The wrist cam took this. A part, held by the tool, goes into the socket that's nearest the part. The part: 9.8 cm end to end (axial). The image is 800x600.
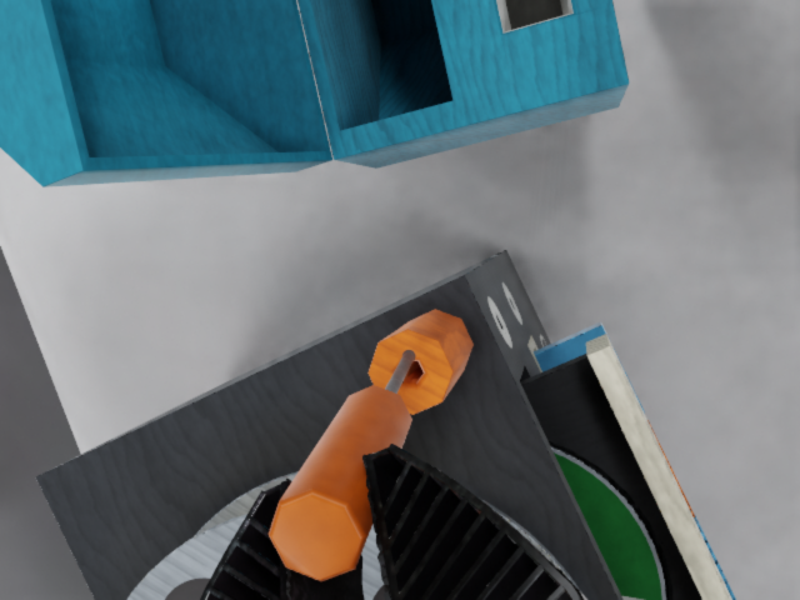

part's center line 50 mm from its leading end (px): [375, 421]
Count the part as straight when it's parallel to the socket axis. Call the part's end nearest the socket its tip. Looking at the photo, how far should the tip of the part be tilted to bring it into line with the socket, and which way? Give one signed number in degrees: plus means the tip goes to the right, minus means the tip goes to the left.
3°
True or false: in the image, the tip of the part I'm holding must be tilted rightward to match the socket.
True
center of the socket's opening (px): [409, 372]
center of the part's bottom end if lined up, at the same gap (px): [407, 374]
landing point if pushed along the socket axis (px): [411, 352]
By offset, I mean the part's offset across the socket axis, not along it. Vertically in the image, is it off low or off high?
High
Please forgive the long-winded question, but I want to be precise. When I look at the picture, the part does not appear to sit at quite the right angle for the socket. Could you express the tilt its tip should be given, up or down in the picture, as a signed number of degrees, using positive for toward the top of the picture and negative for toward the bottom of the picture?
-6°
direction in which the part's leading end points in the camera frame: [0.15, -0.21, 0.97]
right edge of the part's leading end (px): [416, 354]
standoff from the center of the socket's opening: 2.7 mm
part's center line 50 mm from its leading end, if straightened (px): [360, 398]
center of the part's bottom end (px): [409, 354]
